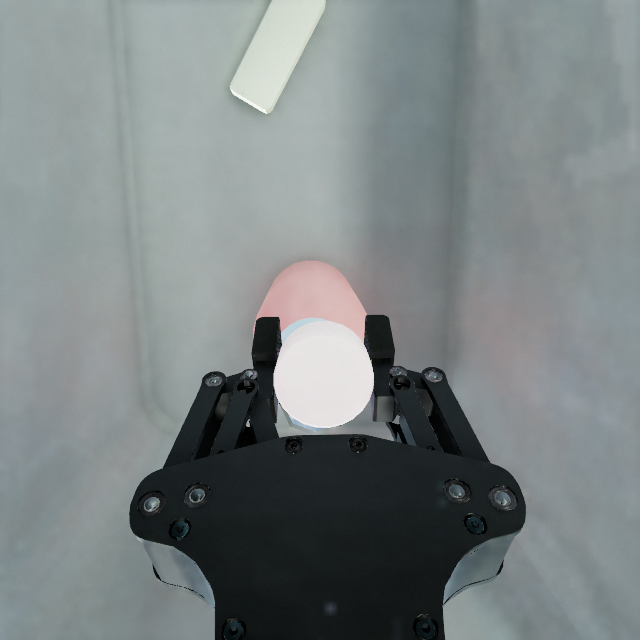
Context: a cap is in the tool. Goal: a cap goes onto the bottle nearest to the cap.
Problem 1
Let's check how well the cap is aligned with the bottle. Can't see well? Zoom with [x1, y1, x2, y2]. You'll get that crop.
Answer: [210, 200, 440, 430]
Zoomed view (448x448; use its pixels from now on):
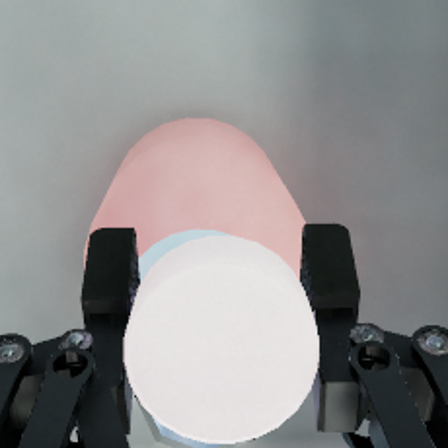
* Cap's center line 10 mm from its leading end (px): (221, 341)
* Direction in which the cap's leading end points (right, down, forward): [0.00, -0.20, 0.98]
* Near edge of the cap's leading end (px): (214, 235)
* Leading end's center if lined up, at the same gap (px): (205, 401)
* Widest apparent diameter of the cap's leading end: 179 px
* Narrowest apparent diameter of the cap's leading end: 171 px
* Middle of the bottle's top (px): (204, 393)
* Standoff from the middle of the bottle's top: 4.1 mm
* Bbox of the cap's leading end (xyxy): [132, 235, 309, 406]

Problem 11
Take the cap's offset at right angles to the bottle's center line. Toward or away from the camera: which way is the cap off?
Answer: Toward the camera

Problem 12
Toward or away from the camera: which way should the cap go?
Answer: Away from the camera
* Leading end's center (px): (220, 322)

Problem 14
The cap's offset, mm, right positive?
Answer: 3.6 mm

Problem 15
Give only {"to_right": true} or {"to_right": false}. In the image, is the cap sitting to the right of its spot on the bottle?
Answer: {"to_right": true}
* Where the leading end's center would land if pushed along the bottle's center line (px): (220, 316)
